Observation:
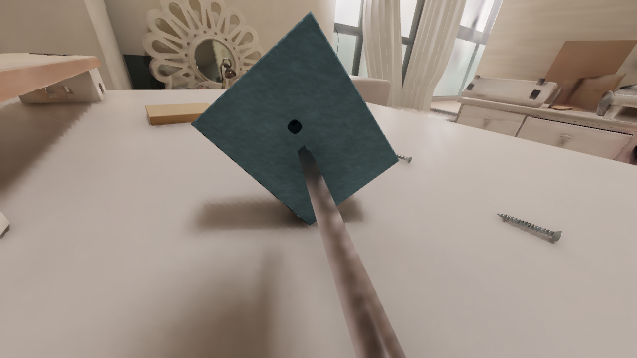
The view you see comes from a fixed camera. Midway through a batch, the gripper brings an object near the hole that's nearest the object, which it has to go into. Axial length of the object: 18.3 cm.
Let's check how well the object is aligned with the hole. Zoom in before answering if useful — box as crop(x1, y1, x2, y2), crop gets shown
crop(250, 100, 360, 210)
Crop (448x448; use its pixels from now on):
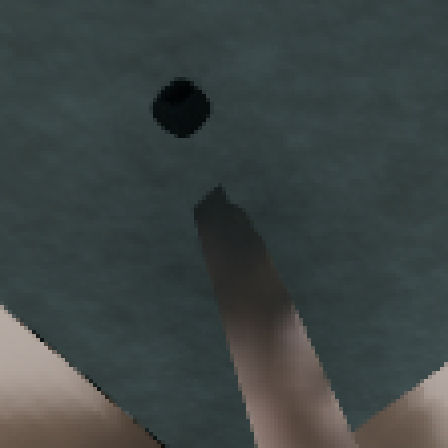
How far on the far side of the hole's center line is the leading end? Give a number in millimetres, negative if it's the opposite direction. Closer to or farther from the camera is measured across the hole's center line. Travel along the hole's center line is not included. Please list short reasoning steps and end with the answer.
Leading end at (213, 194), hole at (181, 109)
Gap along the axis ≈ 12.3 mm
Pushed straight in, it lands at (200, 152)
Its miss has a component of 46.4 px farther from the camera
Scale that way ≈ 9.52 px/mm
Offset = 46.4 / 9.52 = 4.9 mm
Answer: 4.9
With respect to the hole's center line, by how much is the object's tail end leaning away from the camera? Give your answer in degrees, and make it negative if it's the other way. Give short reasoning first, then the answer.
If it were straight, the object would be seen about 22° from end-on
It's seen about 21° from end-on
Its tail end leans 22 - 21 = 1° closer to the camera, so its leading end points farther from the camera
Answer: -1
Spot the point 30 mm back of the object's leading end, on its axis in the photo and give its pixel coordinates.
(274, 359)
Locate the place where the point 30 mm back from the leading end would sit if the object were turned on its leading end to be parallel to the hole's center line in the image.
(267, 368)
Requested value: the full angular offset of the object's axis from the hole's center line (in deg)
1 deg
